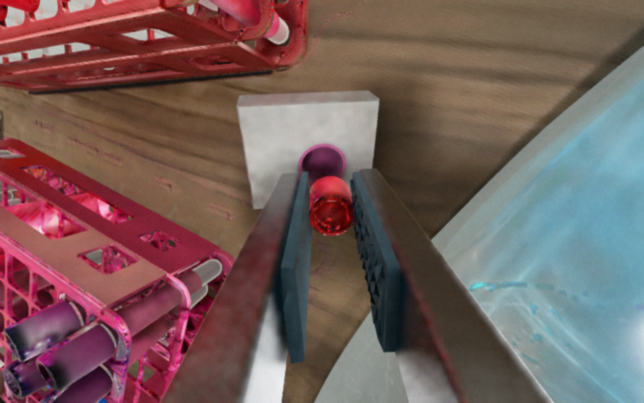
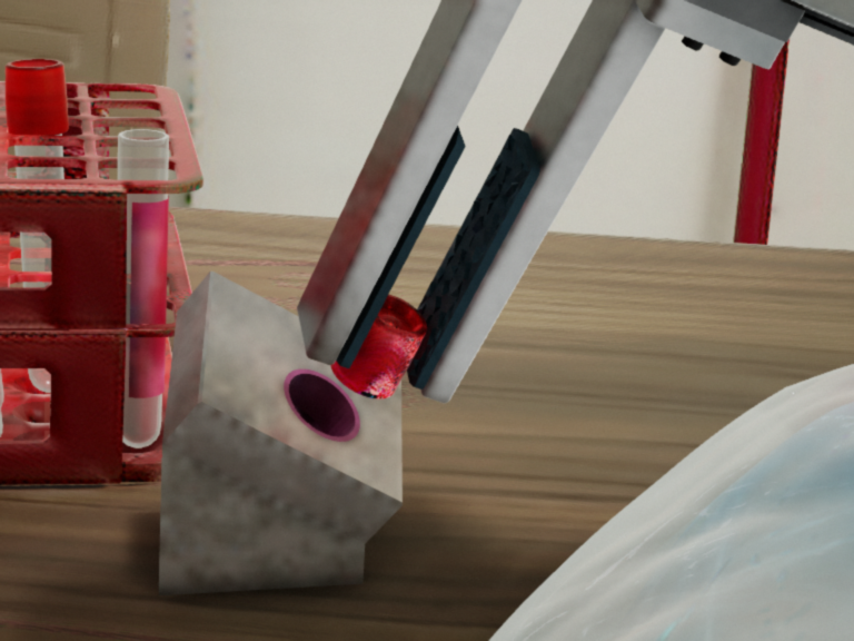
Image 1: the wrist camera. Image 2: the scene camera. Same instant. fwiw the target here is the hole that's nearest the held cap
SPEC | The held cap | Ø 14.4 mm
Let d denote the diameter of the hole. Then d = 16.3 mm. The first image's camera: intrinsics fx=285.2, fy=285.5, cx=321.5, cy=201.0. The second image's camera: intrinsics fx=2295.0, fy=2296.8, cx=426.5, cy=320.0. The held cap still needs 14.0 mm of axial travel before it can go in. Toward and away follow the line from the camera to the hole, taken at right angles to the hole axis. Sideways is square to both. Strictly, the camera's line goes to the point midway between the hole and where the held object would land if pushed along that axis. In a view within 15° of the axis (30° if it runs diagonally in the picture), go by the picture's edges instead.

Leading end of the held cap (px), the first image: (329, 194)
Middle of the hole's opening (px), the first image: (322, 166)
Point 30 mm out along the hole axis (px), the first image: (339, 211)
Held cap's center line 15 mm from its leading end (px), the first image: (331, 215)
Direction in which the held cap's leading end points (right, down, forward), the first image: [-0.01, -0.43, 0.90]
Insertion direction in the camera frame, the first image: [-0.16, -0.54, 0.82]
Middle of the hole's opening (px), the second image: (322, 404)
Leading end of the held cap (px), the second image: (362, 376)
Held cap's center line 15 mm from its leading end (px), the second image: (394, 318)
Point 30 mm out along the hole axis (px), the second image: (406, 312)
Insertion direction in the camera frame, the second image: [-0.58, 0.63, 0.52]
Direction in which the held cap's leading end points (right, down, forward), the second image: [-0.44, 0.77, 0.46]
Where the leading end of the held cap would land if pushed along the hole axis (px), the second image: (323, 419)
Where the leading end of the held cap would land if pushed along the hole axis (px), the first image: (323, 176)
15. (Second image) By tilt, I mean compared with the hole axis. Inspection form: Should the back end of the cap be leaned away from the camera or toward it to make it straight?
The back end should be leaned 3° toward the camera.
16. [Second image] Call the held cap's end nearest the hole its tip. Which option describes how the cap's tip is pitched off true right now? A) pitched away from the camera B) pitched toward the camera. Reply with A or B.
B
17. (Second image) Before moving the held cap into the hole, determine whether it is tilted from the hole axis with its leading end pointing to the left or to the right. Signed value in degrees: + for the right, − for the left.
+12
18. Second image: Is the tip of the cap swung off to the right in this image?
Yes.
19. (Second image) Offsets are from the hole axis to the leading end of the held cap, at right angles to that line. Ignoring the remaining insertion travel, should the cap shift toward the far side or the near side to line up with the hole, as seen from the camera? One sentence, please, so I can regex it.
It should shift toward the far side.
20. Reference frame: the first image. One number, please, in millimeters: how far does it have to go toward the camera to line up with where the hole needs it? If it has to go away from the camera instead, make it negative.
+4.0 mm
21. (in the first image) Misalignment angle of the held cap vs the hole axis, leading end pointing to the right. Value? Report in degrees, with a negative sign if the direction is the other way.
+6
